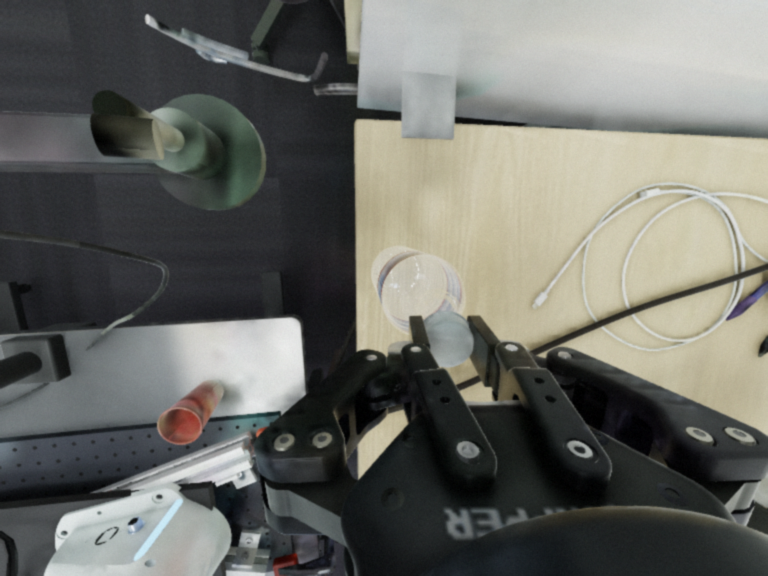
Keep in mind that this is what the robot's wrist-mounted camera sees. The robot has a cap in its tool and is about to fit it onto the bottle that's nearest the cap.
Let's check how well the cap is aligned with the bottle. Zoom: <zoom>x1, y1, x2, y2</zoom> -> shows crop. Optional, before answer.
<zoom>400, 280, 500, 380</zoom>
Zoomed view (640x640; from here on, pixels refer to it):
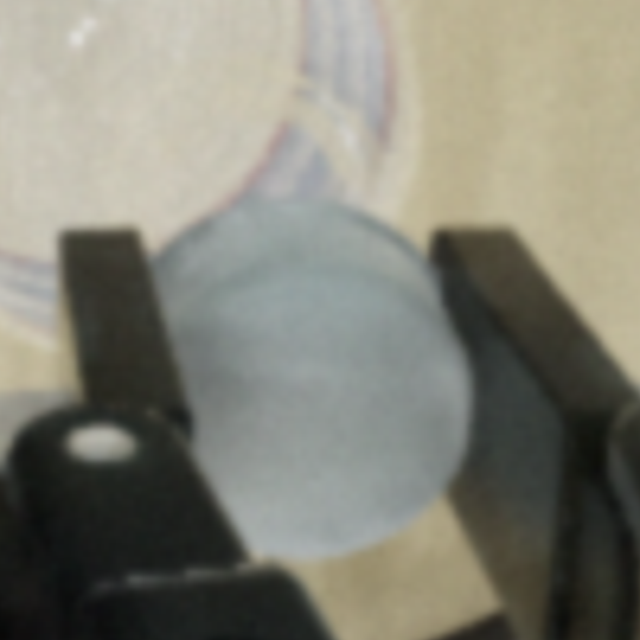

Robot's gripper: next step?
Tilt the cap's rear end 7° to the right and 7° toward the top of the picture, pivoting on its leading end. Shift the cap 3.4 mm to the right and 7.3 mm toward the top of the picture. Then push it straight on.
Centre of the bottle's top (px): [266, 215]
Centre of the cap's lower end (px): [284, 351]
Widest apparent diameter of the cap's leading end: 341 px
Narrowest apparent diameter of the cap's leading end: 302 px
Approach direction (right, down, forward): [-0.11, -0.19, 0.98]
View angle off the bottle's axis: 23°
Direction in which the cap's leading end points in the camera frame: [0.02, -0.30, 0.95]
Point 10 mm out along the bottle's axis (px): [299, 245]
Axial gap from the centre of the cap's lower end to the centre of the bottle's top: 17.3 mm
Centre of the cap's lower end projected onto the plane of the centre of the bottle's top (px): [229, 289]
